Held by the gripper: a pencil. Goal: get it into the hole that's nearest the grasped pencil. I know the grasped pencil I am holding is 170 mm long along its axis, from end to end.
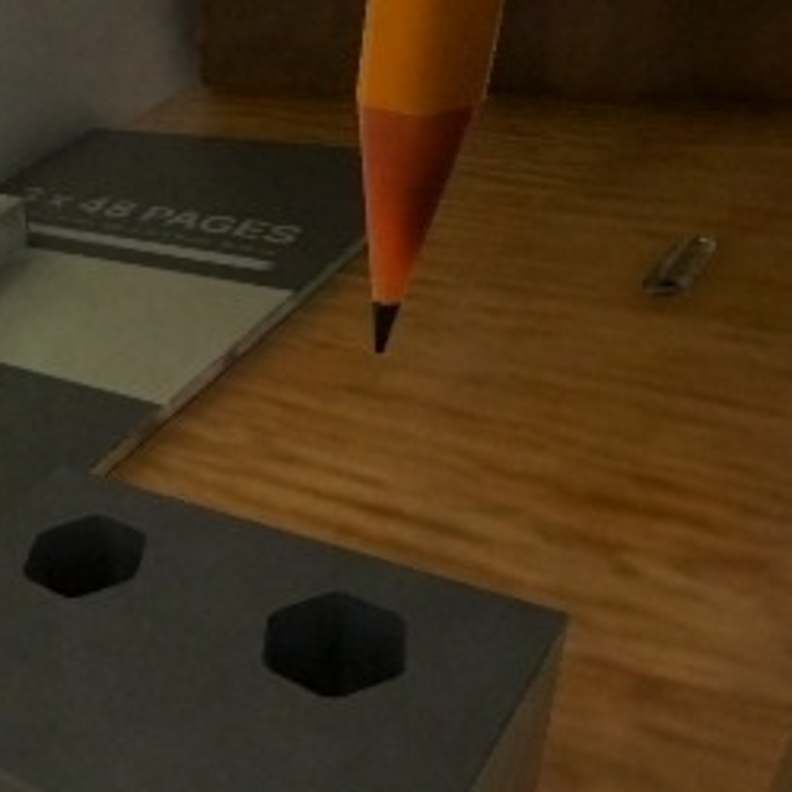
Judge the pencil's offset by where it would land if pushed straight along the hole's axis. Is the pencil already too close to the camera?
Yes

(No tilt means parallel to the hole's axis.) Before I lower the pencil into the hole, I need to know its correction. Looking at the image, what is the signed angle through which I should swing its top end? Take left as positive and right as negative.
5°

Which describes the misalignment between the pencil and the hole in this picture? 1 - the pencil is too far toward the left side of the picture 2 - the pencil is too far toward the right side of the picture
2

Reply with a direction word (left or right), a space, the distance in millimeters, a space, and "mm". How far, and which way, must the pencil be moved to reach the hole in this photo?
left 2.8 mm

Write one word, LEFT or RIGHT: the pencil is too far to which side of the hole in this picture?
RIGHT
